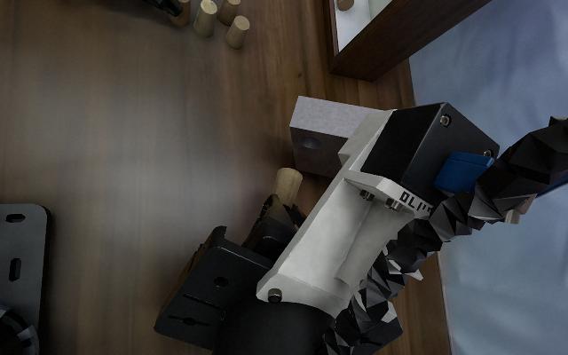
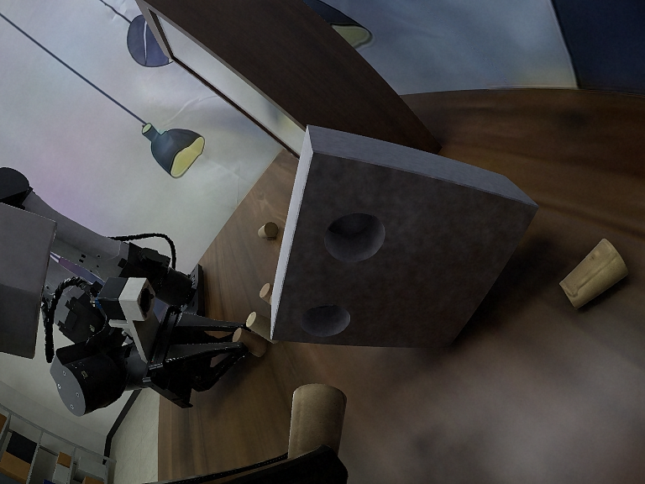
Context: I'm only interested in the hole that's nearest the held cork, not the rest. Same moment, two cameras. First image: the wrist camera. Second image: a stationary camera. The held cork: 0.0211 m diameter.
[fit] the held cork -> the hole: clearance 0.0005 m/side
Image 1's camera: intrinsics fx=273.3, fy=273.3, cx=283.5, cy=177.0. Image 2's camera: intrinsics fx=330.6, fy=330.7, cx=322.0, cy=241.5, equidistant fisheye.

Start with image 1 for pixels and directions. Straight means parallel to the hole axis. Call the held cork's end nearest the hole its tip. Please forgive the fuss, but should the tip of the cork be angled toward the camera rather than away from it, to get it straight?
Yes

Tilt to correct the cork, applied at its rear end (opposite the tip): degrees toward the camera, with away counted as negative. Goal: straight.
-12°

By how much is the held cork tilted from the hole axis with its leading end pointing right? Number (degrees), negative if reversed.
-1

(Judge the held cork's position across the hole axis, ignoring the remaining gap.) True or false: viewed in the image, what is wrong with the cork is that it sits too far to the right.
False

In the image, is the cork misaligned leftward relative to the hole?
Yes

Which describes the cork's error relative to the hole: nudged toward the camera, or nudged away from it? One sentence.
It's nudged toward the camera.

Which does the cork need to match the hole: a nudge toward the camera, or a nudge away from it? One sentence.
It needs a nudge away from the camera.

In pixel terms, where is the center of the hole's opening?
(310, 142)

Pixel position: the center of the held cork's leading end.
(290, 174)

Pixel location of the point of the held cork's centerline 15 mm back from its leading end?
(285, 190)

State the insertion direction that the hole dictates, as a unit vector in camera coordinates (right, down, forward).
[0.27, -0.92, 0.30]

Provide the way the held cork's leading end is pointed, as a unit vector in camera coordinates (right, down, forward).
[0.25, -0.84, 0.48]

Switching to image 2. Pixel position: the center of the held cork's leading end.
(319, 398)

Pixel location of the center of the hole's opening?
(325, 321)

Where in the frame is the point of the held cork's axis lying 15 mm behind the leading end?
(315, 430)

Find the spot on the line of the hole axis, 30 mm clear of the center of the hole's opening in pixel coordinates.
(332, 379)

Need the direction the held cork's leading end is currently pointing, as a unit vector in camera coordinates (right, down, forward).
[0.09, -0.51, 0.85]

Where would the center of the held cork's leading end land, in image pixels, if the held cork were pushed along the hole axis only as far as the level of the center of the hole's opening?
(313, 332)

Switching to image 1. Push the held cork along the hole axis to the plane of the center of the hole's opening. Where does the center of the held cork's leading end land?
(300, 138)

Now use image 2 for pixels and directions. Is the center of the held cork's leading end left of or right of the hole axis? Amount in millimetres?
5.8 mm left

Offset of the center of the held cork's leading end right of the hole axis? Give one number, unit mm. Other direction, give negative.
-5.8

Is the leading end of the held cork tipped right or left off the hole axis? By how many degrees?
10 deg right

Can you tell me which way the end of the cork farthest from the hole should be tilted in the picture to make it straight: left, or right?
Right
